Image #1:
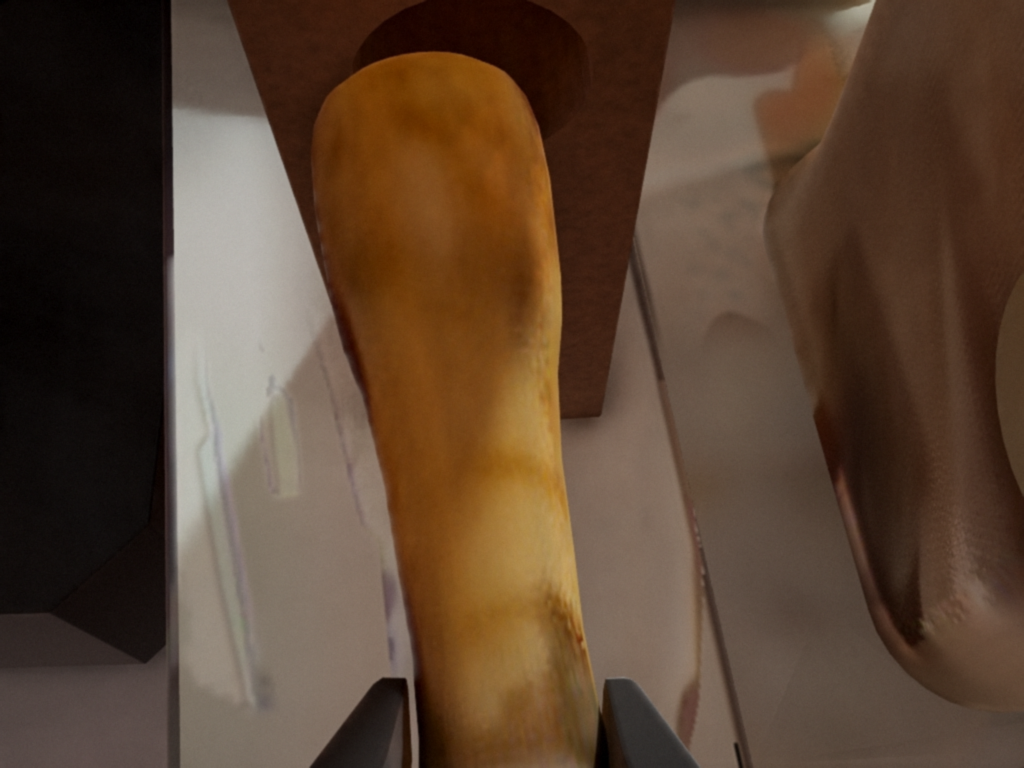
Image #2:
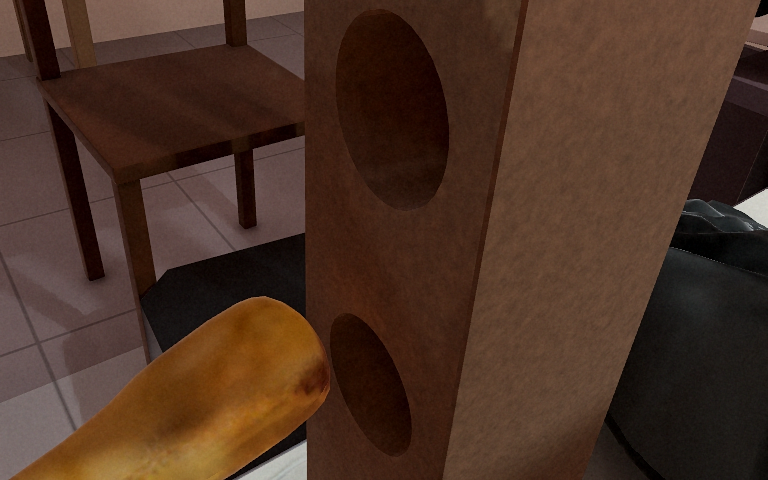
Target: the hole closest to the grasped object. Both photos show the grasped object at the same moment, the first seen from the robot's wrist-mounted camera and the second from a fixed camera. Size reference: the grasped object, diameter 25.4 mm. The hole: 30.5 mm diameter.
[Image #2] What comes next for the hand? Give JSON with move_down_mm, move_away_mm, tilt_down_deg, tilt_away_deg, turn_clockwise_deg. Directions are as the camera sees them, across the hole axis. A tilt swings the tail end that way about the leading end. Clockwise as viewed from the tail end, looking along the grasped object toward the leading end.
{"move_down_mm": 13.4, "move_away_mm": 6.3, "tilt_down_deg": -14, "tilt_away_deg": -10, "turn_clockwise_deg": 0}
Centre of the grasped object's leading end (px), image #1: (416, 75)
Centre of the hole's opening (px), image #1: (472, 84)
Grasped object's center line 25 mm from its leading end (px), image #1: (447, 294)
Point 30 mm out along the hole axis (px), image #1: (487, 291)
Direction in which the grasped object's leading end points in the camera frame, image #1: [-0.15, -0.98, 0.14]
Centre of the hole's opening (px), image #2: (367, 384)
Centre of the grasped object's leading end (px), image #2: (310, 333)
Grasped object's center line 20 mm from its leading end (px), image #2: (219, 397)
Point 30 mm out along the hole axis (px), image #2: (227, 447)
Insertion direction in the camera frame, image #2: [0.83, -0.27, 0.48]
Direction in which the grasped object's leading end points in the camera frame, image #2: [0.77, -0.53, 0.35]
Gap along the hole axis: 9.8 mm
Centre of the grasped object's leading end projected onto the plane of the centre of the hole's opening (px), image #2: (353, 316)
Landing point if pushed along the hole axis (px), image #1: (413, 8)

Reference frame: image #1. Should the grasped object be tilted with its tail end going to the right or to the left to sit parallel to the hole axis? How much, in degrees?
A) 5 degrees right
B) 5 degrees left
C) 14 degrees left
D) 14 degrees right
B
